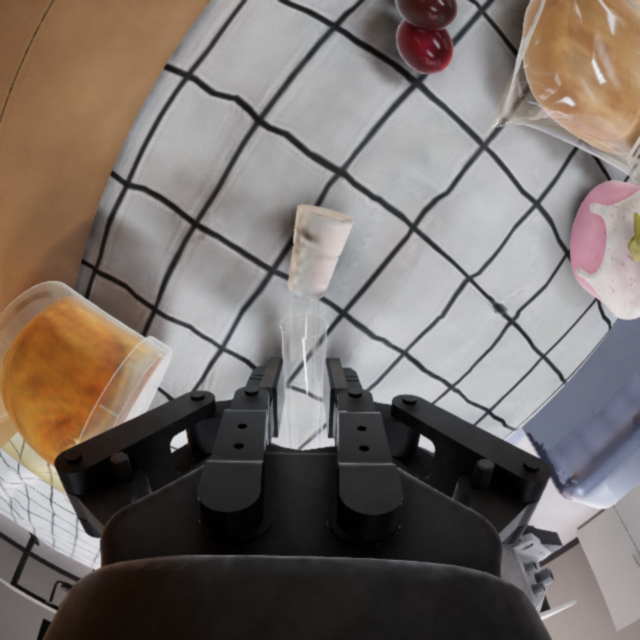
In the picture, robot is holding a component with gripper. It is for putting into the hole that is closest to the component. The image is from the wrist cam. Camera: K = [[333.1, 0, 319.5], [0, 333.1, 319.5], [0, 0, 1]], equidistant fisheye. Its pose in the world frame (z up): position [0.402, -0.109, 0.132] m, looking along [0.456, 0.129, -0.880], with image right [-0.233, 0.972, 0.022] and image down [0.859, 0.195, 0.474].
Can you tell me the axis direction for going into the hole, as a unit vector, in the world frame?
[-1.00, 0.01, -0.02]
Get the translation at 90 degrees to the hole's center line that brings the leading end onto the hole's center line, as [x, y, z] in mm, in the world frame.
[-0.1, -0.2, 2.8]
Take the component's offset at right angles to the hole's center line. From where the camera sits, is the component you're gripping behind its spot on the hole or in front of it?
Behind
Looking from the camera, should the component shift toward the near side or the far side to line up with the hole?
Near side
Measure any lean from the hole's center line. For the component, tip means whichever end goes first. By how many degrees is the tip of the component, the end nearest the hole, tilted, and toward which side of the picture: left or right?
12.6° to the left
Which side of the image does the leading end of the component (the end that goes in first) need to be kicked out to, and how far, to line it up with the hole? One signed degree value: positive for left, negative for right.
-12.6°
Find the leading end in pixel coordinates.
(304, 296)
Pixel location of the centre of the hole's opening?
(305, 290)
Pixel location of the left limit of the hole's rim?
(289, 286)
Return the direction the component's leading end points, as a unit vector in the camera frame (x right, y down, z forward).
[0.02, -0.89, -0.45]
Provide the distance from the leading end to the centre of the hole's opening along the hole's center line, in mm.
3.7
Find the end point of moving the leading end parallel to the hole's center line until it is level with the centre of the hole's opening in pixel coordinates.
(306, 288)
